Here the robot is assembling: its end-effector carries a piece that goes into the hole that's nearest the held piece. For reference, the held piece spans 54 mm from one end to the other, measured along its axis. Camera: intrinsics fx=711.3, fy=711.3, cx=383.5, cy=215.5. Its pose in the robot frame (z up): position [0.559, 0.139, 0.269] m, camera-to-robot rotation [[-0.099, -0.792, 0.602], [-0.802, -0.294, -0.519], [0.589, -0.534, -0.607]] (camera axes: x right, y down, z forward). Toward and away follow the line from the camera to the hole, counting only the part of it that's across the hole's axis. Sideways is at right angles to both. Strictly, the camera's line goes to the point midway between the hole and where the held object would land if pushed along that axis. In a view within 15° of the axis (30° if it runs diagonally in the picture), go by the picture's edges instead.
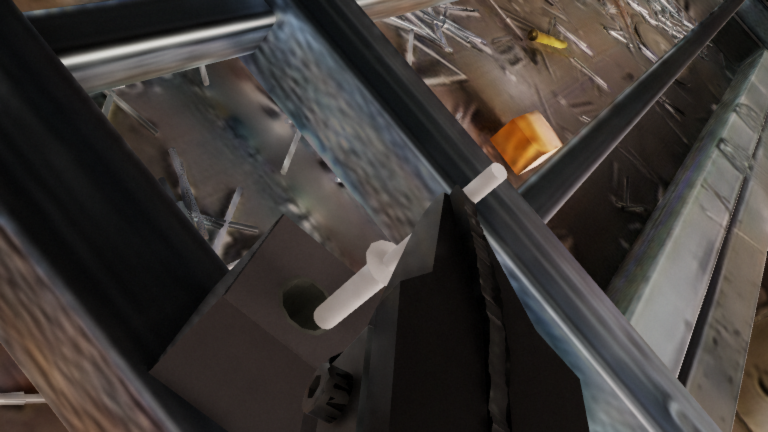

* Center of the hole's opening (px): (307, 304)
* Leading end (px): (324, 317)
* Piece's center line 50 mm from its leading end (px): (481, 185)
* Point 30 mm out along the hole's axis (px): (400, 223)
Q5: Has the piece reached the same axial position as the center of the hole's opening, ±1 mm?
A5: Yes
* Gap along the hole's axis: 0.9 mm
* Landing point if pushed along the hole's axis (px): (322, 319)
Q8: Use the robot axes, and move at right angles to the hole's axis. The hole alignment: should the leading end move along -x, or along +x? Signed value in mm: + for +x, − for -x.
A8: 2.5
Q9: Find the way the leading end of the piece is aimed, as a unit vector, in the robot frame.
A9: [0.09, -0.10, -0.99]
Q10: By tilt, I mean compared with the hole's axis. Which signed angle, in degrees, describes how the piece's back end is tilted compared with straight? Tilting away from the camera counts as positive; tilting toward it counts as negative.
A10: -8°
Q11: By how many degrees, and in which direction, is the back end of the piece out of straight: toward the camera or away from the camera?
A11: 8°, toward the camera
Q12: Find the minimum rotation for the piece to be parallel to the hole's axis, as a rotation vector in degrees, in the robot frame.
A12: [6, 5, 0]
